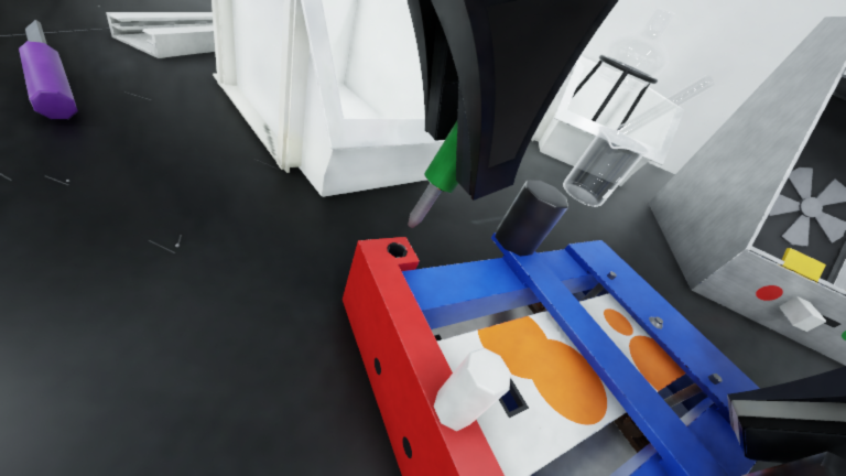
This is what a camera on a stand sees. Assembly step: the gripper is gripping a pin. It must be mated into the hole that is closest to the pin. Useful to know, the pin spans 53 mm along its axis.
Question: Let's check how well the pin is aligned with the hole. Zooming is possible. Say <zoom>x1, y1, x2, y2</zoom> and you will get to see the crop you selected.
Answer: <zoom>370, 160, 490, 280</zoom>
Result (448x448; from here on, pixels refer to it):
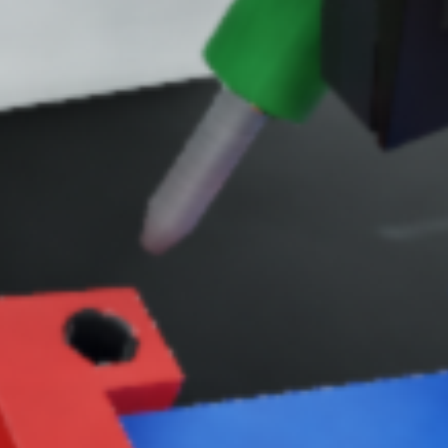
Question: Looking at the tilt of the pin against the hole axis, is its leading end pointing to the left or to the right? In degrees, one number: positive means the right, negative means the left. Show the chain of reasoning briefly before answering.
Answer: Leading end at (150, 247)
30 mm back along its center line: (283, 43)
If it were straight, that would be at (232, 37)
The difference has a component of 50.6 px to the right
At about 9.22 px/mm, that's 50.6 / 9.22 = 5.5 mm
Its tail end leans asin(5.5 / 30) = 11° that way, so its leading end points to the left
=> -11
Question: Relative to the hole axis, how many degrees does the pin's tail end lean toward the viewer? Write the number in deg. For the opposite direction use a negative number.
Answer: -10
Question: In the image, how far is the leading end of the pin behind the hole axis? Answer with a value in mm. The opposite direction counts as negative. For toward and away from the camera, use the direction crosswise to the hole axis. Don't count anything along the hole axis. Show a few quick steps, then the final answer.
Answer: Leading end at (150, 247), hole at (101, 336)
Gap along the axis ≈ 8.4 mm
Pushed straight in, it lands at (130, 296)
Its miss has a component of 47.3 px away from the viewer
Scale that way ≈ 5.3 px/mm
Offset = 47.3 / 5.3 = 8.9 mm
=> 8.9
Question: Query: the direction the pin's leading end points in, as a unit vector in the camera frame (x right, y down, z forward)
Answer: [-0.51, 0.73, 0.45]
